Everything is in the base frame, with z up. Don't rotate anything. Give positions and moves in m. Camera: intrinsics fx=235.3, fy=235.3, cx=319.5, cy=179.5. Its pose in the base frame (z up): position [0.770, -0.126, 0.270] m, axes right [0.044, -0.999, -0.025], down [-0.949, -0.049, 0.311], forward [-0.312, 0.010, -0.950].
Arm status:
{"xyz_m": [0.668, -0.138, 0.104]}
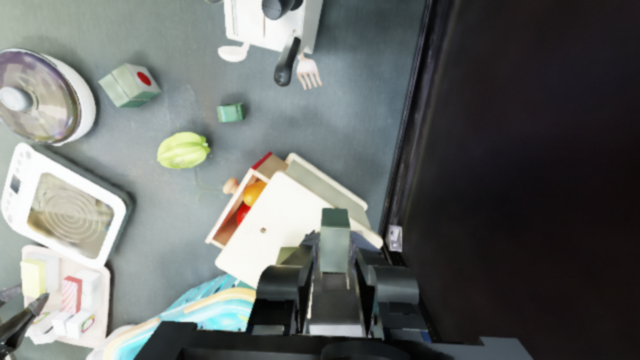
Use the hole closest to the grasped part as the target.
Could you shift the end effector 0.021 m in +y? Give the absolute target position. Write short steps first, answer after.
Now at [0.668, -0.138, 0.104]
Move by [0.000, 0.021, 0.000]
x: 0.668 + 0.000 = 0.668
y: -0.138 + 0.021 = -0.117
z: 0.104 + 0.000 = 0.104
Final answer: [0.668, -0.117, 0.104]
